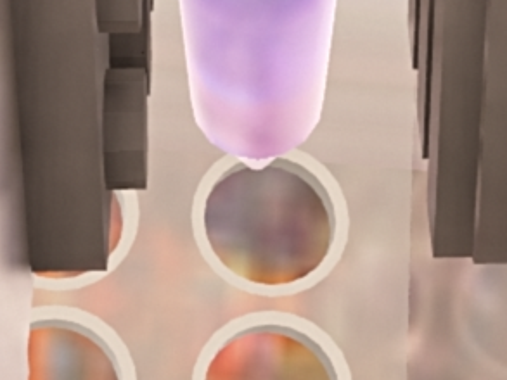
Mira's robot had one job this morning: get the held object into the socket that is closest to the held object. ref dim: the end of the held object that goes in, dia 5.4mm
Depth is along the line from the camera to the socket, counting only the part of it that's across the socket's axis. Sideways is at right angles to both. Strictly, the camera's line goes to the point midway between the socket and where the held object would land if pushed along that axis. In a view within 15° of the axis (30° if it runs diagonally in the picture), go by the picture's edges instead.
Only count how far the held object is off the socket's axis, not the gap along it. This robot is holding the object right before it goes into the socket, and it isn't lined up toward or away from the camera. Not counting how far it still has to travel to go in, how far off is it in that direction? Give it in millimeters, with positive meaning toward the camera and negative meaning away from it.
-1.7 mm

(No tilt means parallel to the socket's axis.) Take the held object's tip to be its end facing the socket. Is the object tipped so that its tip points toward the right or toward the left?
Its tip points toward the right.

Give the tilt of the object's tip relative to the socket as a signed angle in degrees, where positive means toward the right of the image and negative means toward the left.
+8°
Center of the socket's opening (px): (270, 218)
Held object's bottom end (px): (256, 162)
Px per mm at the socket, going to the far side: 11.0
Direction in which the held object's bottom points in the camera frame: [-0.04, 0.43, 0.90]
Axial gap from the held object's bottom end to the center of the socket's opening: 6.3 mm
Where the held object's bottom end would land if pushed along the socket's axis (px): (246, 185)
